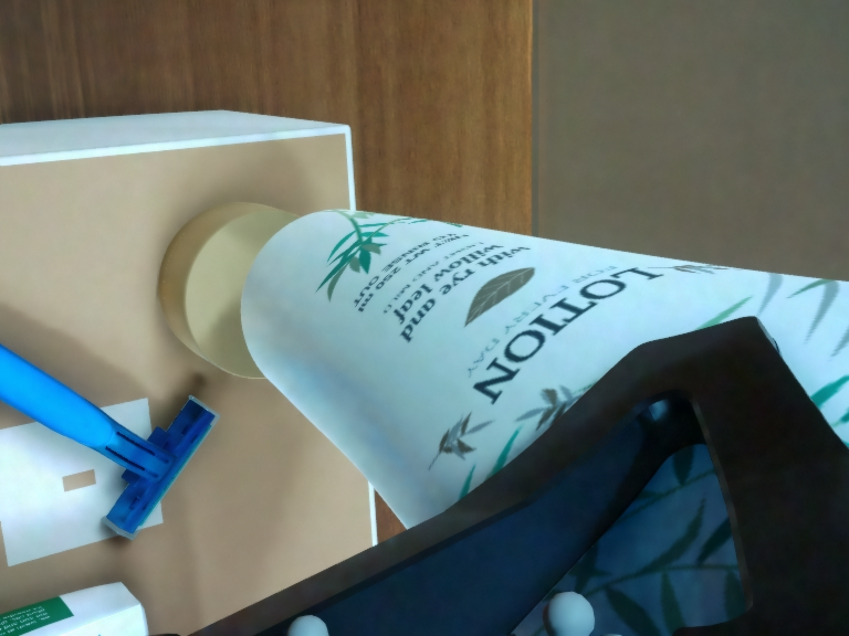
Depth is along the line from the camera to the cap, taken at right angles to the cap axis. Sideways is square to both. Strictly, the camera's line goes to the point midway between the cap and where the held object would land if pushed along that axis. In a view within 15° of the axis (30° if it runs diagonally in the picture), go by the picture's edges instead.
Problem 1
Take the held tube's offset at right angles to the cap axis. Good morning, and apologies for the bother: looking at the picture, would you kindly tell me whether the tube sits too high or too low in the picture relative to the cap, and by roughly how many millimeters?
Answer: Too high, by 4.2 mm
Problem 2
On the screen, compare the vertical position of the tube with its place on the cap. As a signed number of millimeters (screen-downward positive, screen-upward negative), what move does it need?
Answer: +4.2 mm
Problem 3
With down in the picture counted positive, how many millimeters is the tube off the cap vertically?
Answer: -4.2 mm
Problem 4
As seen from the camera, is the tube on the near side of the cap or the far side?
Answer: far
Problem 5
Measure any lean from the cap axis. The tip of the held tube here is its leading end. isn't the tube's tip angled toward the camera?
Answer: no
